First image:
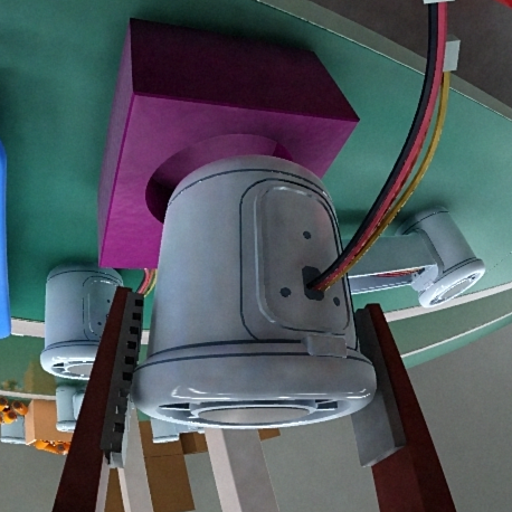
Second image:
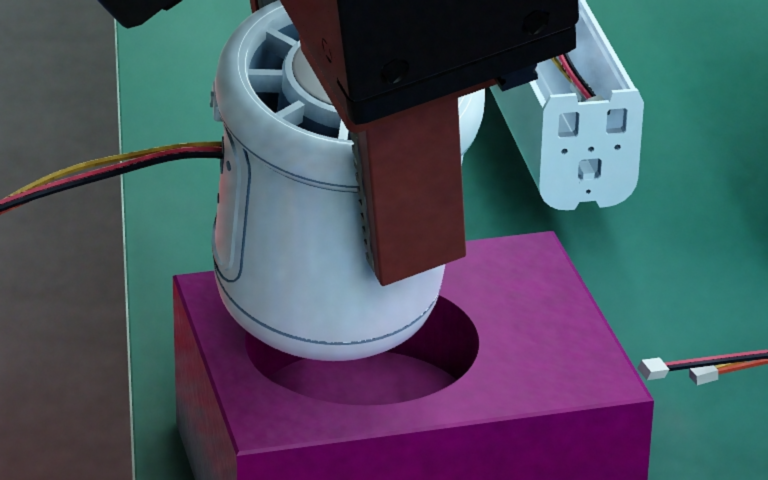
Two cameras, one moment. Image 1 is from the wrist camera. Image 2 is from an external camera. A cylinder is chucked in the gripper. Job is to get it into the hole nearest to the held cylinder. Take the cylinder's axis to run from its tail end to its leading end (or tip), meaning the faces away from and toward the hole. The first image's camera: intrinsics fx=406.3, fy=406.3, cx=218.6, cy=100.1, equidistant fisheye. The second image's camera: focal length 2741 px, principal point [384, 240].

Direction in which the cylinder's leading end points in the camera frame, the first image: [0.03, -0.60, 0.80]
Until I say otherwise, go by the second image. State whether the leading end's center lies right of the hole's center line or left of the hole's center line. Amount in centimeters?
Left, 0.83 cm
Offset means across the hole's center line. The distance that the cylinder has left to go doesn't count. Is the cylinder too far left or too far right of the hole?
left
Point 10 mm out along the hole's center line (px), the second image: [362, 302]
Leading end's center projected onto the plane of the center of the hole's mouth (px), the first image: [240, 176]
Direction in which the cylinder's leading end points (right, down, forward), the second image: [-0.10, 0.72, 0.68]
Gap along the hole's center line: 1.26 cm
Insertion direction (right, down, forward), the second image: [-0.02, 0.86, 0.52]
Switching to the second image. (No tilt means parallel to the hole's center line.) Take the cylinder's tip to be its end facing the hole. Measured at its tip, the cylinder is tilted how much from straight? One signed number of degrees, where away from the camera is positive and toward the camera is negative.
+12°
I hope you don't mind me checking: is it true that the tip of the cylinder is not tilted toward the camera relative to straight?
Yes
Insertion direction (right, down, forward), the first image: [-0.20, -0.62, 0.76]
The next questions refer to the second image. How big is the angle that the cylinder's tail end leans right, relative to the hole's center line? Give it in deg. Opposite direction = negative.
5
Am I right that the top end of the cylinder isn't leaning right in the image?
No
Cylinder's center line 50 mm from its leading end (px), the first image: [253, 363]
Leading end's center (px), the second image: [325, 287]
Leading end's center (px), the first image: [249, 206]
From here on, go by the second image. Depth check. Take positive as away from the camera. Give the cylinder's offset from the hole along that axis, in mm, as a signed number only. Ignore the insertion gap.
+1.9
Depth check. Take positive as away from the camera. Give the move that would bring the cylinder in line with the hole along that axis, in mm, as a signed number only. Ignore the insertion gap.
-1.9
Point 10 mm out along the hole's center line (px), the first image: [228, 214]
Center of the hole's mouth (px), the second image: [362, 339]
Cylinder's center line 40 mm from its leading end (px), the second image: [342, 153]
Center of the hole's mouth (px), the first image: [222, 190]
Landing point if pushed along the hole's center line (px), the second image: [325, 334]
